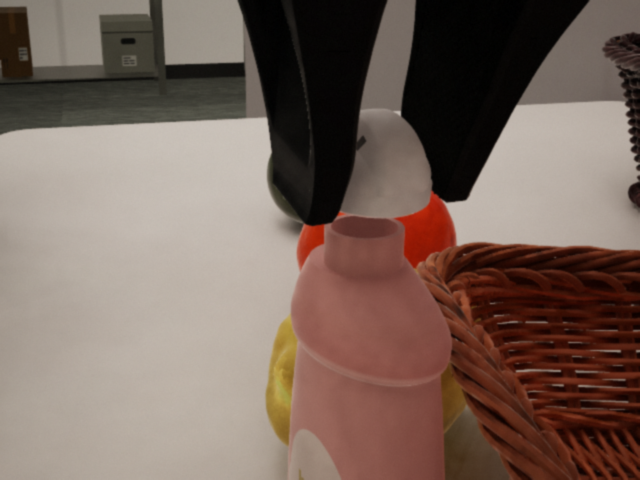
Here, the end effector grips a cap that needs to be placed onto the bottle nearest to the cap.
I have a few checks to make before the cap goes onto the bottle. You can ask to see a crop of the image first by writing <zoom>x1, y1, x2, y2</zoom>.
<zoom>270, 40, 520, 290</zoom>
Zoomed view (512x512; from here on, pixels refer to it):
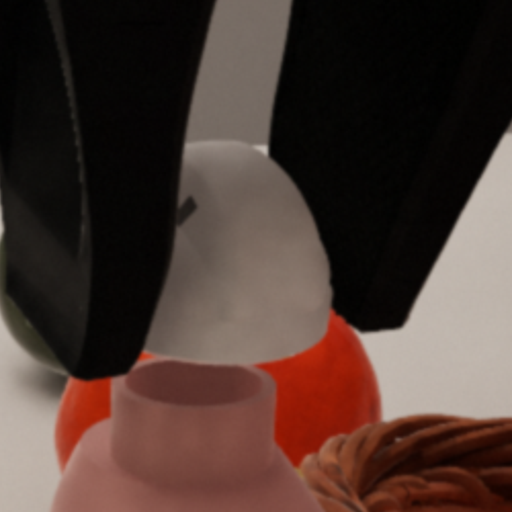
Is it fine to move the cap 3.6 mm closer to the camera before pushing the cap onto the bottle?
No. That move goes the wrong way. Swing the cap's back end 4.5° left and 4.5° farther from the camera, pivoting on its bottom. Move the cap 3.6 mm farther from the camera. Then push it straight on.
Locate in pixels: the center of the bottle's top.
(193,381)
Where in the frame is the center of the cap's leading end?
(200,316)
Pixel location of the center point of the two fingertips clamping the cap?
(202,302)
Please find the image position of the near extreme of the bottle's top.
(192,410)
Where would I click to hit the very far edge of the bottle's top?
(194,354)
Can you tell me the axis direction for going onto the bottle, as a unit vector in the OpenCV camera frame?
[-0.01, 0.94, 0.35]
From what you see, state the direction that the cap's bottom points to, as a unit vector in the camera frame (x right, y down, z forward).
[-0.08, 0.90, 0.43]
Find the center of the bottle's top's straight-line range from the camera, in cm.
21.0 cm
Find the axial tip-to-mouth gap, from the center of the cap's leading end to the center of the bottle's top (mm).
9.0 mm
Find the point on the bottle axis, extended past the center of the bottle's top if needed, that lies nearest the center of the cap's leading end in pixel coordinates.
(195,306)
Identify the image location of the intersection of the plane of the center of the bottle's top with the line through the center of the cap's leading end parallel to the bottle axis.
(198,392)
